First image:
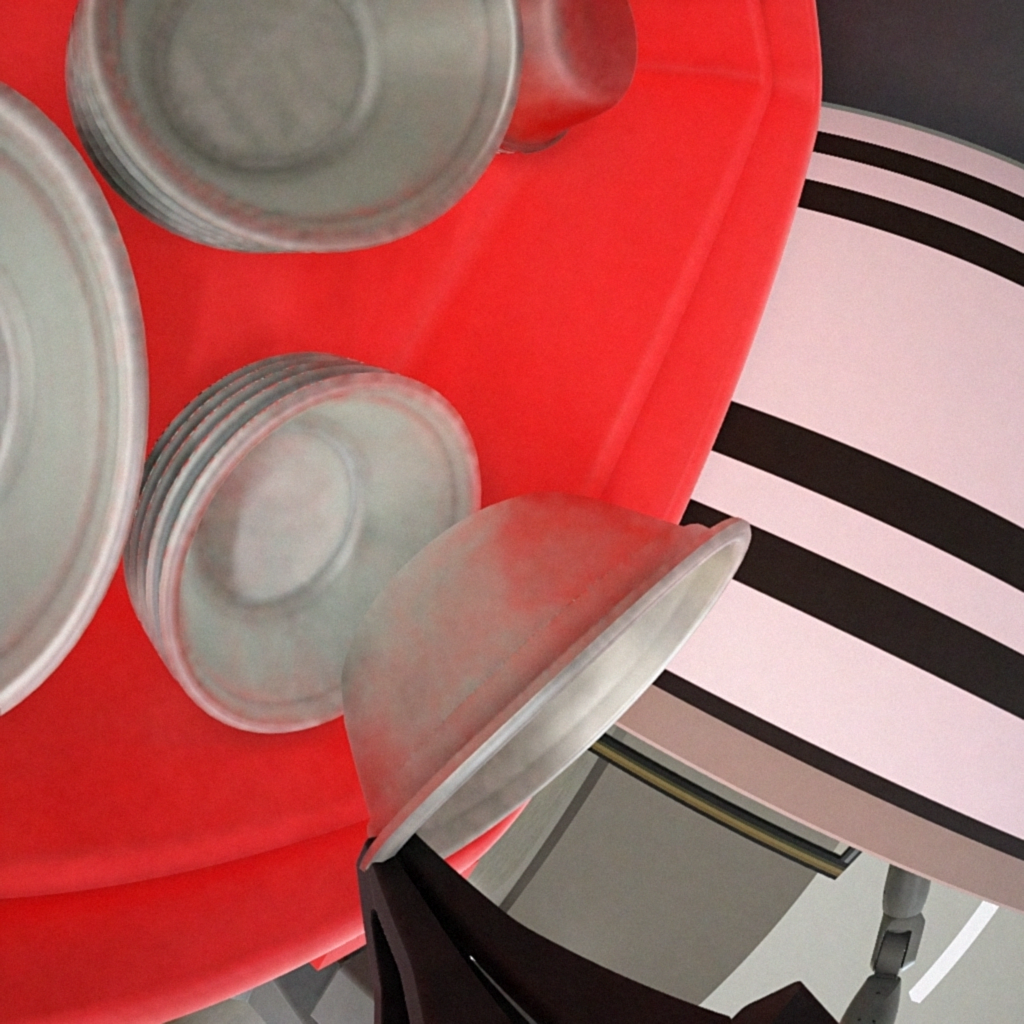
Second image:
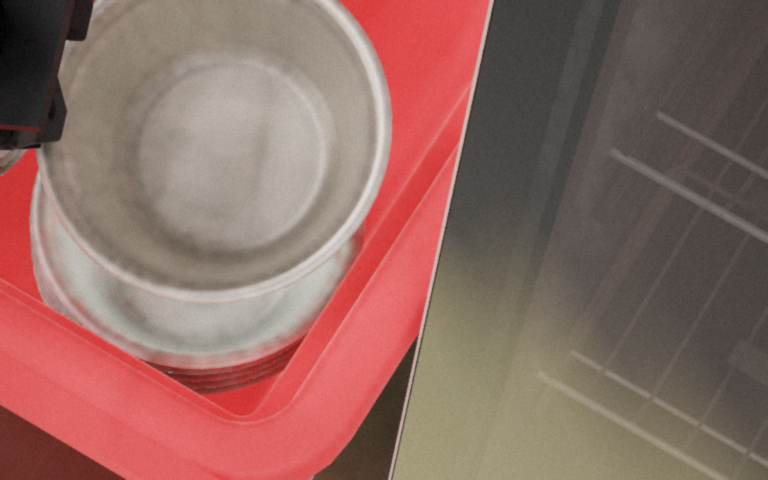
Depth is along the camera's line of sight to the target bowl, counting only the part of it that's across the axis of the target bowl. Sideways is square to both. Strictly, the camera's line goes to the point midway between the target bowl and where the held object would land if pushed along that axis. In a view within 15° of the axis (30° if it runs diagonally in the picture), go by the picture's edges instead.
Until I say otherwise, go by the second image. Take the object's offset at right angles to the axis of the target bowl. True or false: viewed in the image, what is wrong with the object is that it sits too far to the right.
True
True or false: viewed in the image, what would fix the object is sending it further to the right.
False
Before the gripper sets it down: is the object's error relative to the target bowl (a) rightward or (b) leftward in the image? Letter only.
a
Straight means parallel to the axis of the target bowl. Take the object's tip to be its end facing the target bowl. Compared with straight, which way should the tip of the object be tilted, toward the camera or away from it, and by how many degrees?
Toward the camera, 12°
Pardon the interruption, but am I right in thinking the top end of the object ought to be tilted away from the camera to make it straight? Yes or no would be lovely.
Yes
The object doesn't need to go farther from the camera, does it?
No, it doesn't.
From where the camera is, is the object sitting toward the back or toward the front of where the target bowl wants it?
back
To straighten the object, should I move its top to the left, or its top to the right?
Top to the right
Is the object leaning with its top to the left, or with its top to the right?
Top to the left
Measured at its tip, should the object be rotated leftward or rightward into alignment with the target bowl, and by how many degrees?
Leftward, 7°
